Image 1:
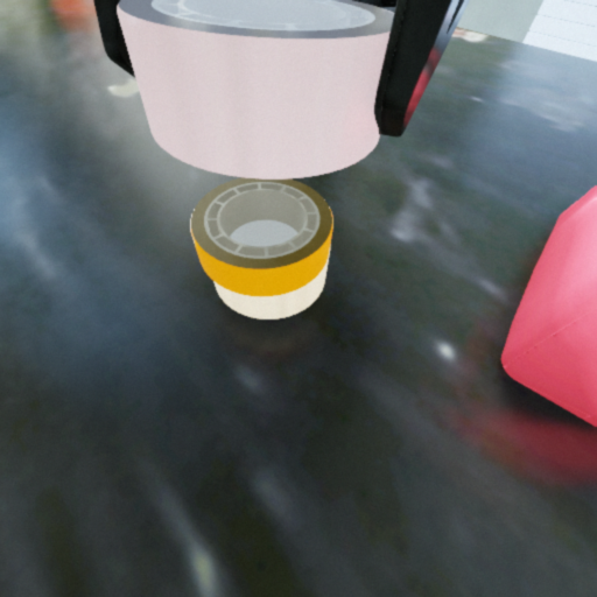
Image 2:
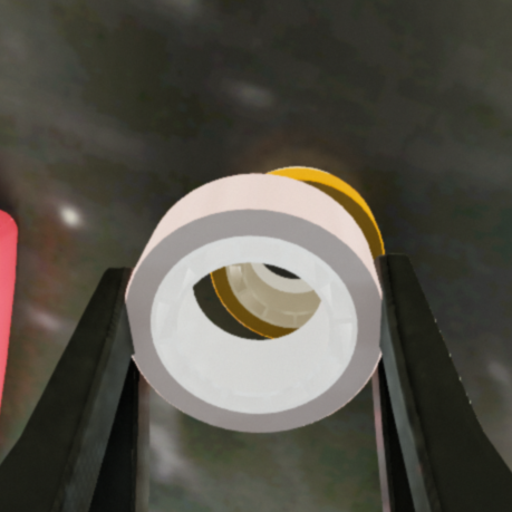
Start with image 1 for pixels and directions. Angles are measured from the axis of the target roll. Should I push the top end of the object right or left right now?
Left

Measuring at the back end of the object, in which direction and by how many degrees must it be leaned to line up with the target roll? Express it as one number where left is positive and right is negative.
+2°

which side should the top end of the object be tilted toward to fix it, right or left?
left

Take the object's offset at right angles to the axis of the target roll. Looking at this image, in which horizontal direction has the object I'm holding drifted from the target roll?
To the right.

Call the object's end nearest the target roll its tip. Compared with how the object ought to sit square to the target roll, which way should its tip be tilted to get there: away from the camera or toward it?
Away from the camera

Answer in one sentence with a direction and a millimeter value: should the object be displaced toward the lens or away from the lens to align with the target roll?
It should be displaced 10.2 mm away from the lens.
